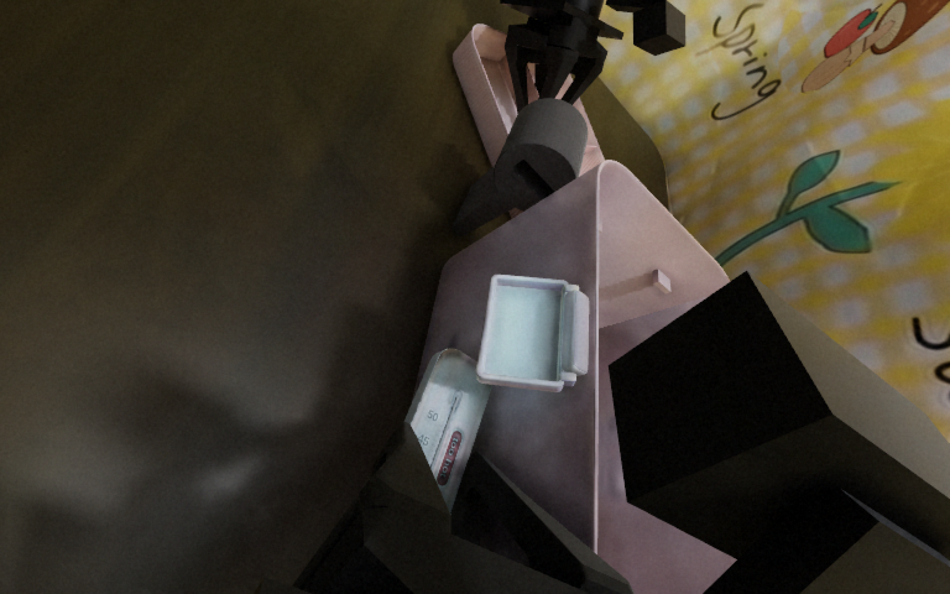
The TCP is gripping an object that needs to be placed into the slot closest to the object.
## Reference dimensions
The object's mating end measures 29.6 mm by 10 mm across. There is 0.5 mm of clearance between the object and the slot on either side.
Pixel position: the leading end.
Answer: [466, 359]

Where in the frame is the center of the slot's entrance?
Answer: [534, 181]

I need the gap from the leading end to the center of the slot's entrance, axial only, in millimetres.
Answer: 128.6 mm

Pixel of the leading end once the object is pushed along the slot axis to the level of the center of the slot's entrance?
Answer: [526, 185]

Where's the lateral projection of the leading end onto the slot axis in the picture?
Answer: [474, 356]

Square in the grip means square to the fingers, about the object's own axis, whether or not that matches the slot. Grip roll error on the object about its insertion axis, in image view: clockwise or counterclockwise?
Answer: clockwise

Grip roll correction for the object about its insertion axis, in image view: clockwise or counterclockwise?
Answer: counterclockwise

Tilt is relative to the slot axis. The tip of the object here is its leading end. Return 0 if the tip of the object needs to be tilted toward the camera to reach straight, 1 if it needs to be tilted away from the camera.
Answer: 1

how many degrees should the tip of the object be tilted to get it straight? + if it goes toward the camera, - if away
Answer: -4°

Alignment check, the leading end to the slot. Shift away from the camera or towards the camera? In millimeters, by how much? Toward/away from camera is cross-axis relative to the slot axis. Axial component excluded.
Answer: Towards, 4.9 mm

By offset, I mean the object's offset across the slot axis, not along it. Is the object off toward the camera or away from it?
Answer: away

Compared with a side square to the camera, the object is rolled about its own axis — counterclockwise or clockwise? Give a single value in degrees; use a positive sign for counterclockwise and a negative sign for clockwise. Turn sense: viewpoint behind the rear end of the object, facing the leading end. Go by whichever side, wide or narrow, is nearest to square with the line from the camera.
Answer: -26

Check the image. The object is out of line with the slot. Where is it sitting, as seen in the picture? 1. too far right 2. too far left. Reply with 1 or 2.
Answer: 2

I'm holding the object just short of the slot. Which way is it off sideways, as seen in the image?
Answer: Left.

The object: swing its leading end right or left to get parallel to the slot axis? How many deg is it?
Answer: Left, 1 deg

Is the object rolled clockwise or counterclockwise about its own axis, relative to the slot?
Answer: Counterclockwise

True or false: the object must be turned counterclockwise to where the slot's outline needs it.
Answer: False
